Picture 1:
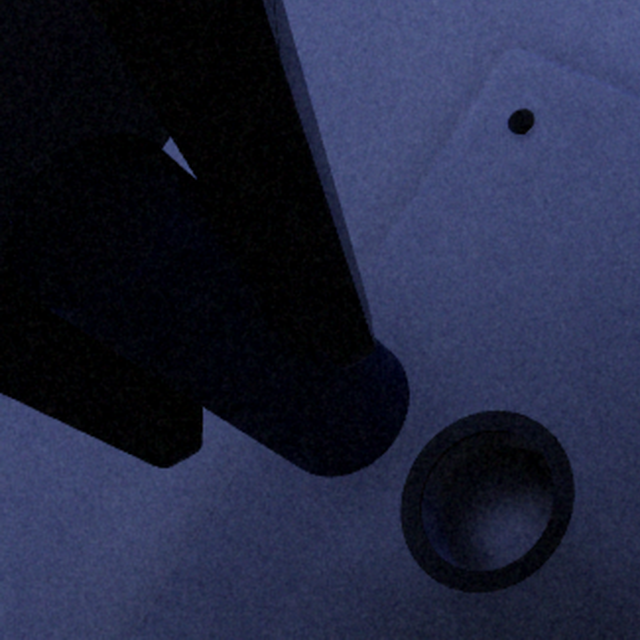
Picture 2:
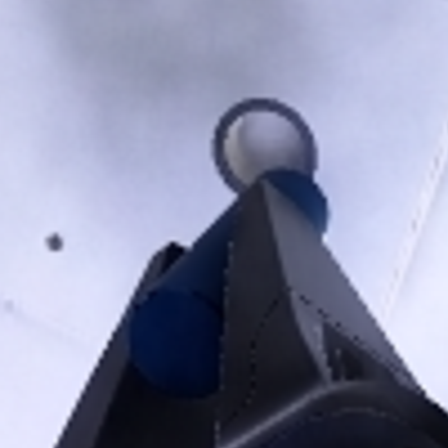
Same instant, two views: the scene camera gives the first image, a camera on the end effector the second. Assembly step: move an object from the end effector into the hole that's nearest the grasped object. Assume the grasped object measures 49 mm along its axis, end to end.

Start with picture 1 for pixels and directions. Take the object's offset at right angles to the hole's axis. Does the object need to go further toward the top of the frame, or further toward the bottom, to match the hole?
Further toward the bottom
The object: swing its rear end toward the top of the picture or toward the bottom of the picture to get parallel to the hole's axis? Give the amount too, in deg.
1° down
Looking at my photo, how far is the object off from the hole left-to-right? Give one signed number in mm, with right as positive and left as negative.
-10 mm
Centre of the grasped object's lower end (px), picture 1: (343, 407)
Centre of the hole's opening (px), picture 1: (486, 499)
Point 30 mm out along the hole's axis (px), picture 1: (382, 426)
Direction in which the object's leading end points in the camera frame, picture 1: [0.26, 0.42, 0.87]
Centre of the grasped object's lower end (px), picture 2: (286, 210)
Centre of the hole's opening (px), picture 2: (264, 152)
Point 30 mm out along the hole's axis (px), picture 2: (209, 203)
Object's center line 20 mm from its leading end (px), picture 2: (250, 256)
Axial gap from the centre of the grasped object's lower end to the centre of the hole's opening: 20 mm
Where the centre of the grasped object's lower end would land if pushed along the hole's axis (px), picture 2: (316, 175)
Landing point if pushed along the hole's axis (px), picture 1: (413, 456)
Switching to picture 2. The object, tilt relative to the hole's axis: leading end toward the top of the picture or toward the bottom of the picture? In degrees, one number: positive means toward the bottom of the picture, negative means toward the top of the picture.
-1
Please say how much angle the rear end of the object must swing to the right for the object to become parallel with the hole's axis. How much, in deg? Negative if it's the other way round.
0
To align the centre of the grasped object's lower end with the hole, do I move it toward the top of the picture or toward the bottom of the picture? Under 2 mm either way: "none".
Up
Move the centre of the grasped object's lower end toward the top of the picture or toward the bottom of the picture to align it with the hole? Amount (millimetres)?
4 mm up
